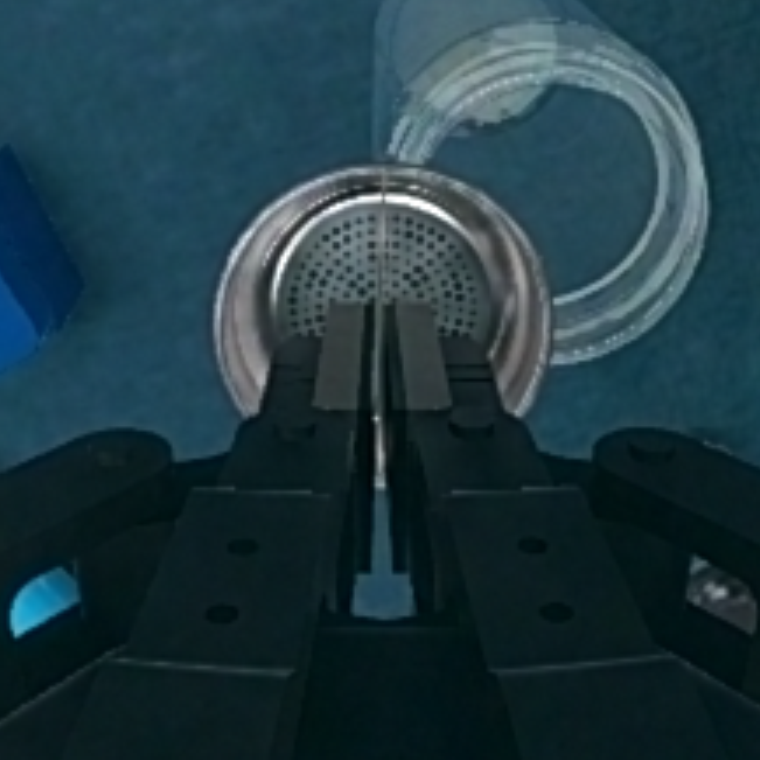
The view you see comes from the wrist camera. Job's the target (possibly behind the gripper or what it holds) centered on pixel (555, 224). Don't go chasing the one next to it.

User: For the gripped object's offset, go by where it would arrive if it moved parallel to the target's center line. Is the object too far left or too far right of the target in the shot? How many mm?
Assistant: Left, 32.4 mm

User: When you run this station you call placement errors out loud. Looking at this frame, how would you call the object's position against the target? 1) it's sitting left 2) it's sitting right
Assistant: 1

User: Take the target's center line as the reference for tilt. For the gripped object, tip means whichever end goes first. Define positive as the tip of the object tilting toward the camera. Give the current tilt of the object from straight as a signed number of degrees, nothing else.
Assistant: -8

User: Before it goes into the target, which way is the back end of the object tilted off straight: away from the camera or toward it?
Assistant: The back end is tilted 8° toward the camera.

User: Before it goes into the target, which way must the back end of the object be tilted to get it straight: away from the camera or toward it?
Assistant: The back end must be tilted 8° away from the camera.
